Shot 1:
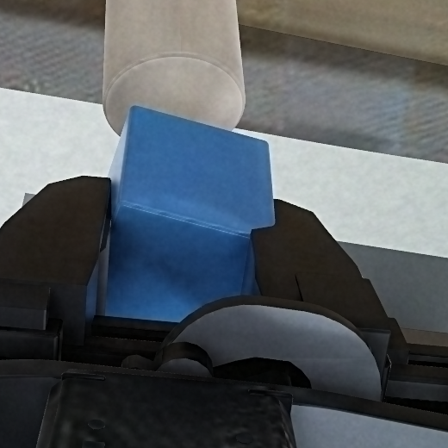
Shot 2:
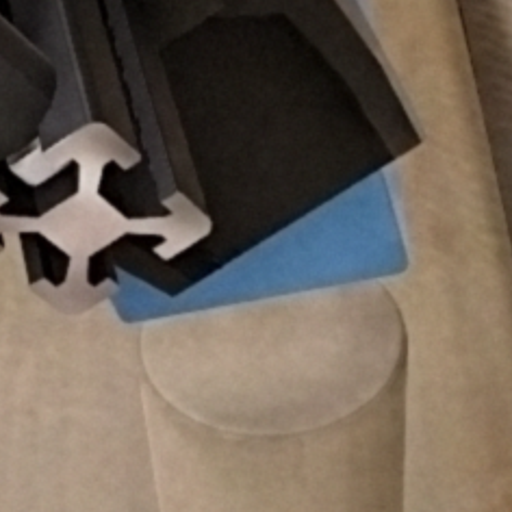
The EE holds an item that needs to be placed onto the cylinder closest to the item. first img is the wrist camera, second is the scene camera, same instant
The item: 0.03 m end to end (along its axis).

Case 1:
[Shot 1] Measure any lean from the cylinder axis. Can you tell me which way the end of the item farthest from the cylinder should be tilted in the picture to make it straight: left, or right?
Right

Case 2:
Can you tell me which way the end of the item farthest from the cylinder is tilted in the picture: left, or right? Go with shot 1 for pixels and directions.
Left

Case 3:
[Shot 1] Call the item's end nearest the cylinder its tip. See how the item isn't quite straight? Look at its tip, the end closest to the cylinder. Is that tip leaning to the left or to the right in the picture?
Right

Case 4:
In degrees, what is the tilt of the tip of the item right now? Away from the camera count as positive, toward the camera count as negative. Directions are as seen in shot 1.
+14°
